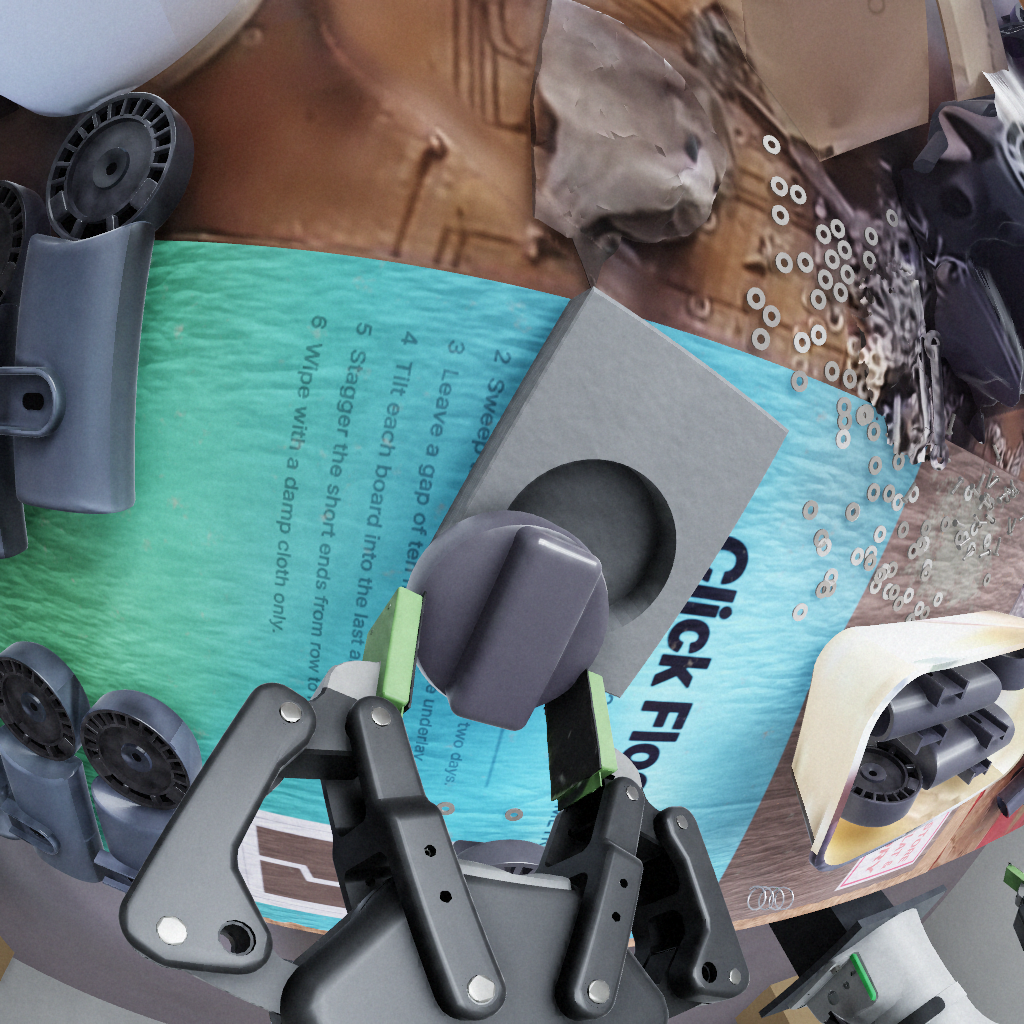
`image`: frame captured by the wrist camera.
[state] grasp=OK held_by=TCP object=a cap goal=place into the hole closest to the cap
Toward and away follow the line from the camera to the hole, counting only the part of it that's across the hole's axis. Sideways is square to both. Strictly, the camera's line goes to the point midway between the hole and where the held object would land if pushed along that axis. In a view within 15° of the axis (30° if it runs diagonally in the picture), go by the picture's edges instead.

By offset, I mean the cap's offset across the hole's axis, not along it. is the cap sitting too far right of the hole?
no
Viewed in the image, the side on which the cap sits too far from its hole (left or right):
Left
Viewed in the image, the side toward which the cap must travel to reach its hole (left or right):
Right
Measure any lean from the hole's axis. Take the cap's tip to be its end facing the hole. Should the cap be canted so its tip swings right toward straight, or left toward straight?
Right
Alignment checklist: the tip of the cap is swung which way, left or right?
left
